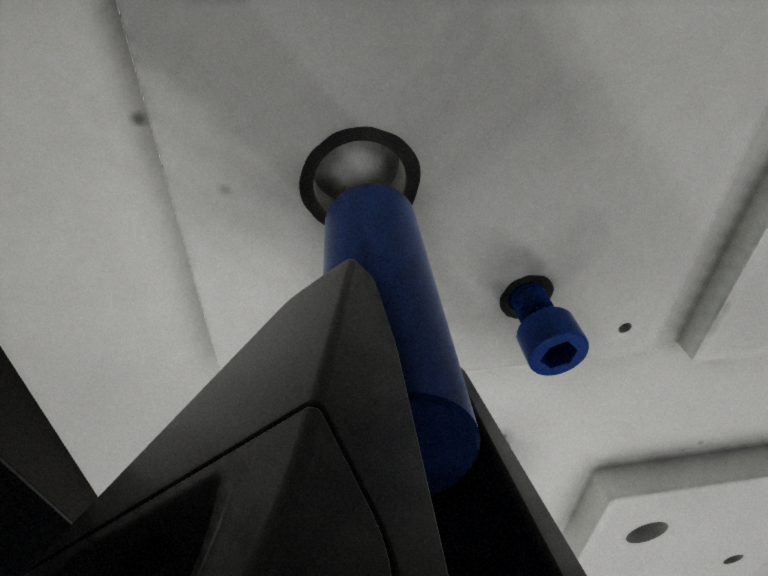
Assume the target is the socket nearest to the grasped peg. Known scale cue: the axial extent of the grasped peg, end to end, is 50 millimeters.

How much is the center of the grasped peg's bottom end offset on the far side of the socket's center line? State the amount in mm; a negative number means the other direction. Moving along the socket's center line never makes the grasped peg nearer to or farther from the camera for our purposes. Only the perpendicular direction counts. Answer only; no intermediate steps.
3
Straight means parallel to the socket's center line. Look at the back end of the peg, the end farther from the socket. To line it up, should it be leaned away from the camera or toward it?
Away
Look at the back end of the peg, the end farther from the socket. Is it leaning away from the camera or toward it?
Toward it
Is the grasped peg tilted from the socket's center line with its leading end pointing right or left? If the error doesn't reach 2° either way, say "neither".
right
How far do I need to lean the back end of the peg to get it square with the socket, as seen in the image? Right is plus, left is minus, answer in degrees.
3°
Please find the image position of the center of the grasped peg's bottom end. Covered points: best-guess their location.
(370, 224)
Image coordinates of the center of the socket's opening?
(360, 184)
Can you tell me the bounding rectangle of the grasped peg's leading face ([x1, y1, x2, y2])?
[324, 181, 415, 264]
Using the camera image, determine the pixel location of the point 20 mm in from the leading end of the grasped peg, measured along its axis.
(378, 288)
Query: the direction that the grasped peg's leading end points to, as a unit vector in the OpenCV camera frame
[-0.08, -0.55, 0.83]
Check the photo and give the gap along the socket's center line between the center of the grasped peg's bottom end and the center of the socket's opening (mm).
9 mm
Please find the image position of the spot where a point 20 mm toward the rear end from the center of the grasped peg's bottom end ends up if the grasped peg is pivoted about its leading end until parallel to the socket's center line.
(389, 299)
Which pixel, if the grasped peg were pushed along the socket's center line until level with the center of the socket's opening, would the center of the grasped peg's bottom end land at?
(364, 199)
